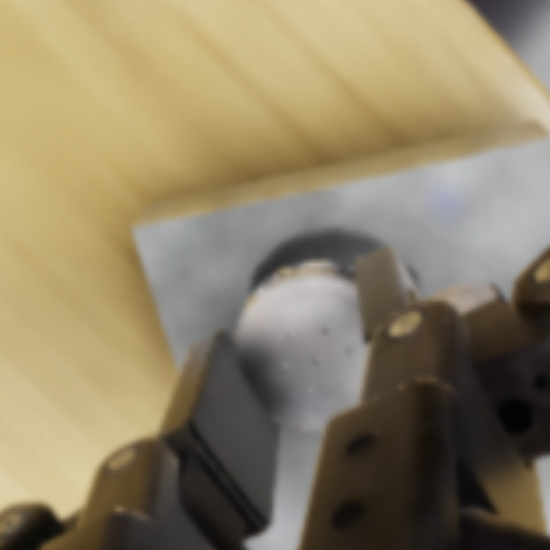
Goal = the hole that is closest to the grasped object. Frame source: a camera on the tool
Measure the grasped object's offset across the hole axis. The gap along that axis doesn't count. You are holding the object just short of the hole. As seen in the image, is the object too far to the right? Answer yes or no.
No
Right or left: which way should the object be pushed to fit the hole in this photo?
It should be pushed to the right.
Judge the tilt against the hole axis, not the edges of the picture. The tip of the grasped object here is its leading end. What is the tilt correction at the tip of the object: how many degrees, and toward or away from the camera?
8° toward the camera
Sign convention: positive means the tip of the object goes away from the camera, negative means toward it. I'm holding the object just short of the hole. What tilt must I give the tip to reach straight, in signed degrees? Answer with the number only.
-8
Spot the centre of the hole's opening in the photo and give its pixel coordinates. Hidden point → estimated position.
(334, 313)
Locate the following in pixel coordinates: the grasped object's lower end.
(320, 339)
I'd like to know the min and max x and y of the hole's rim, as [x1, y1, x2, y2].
[245, 229, 424, 390]
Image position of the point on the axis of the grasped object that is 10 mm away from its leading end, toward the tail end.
(317, 358)
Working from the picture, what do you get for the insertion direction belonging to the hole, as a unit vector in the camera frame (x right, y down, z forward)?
[0.07, -0.19, 0.98]
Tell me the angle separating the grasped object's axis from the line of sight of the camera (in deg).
20°
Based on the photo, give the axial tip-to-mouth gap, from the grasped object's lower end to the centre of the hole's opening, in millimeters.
11.8 mm
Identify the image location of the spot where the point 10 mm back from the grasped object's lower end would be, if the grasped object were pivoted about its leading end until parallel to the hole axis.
(316, 365)
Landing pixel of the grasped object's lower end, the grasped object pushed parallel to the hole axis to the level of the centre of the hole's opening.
(324, 312)
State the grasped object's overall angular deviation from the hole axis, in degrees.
8°
